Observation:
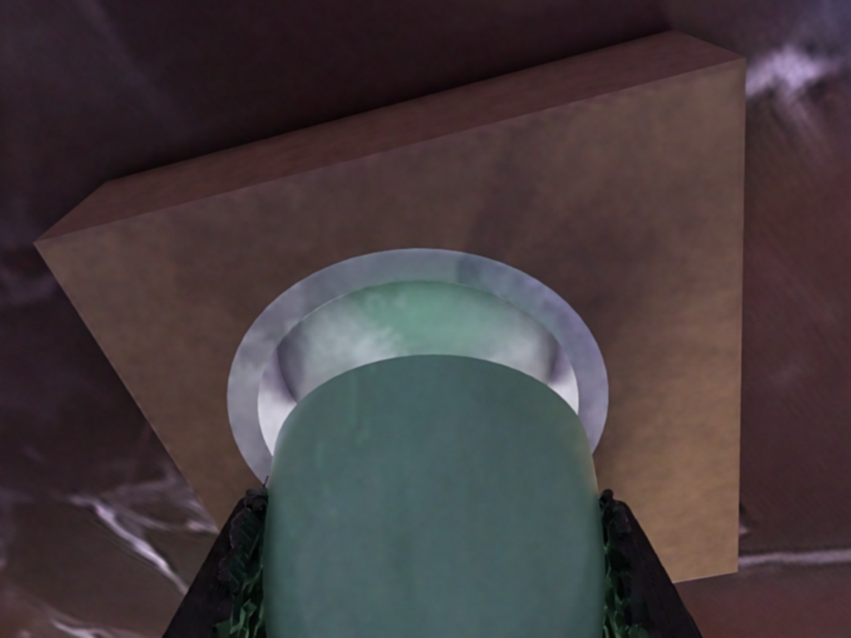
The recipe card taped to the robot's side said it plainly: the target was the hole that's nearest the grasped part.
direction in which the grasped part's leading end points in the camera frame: [0.00, -0.61, 0.79]
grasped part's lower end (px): [432, 471]
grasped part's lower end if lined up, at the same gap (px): [419, 457]
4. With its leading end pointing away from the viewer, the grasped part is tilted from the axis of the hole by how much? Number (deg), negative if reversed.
-5.8
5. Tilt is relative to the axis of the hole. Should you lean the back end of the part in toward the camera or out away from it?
toward
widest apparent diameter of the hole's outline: 320 px
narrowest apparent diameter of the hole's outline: 246 px
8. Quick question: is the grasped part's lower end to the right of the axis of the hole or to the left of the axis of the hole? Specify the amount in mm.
2.3 mm right
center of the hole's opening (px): [419, 419]
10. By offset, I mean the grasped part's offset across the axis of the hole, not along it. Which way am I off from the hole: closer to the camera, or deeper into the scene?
Deeper into the scene.
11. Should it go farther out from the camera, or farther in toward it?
Farther in toward the camera, 3.8 mm.
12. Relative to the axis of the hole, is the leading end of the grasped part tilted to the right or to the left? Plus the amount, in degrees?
1.2 degrees right
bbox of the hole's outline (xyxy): [258, 279, 577, 526]
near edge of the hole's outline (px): [414, 279]
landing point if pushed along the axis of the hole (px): [430, 432]
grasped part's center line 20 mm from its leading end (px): [433, 566]
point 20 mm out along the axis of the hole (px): [420, 493]
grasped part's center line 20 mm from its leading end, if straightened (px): [435, 559]
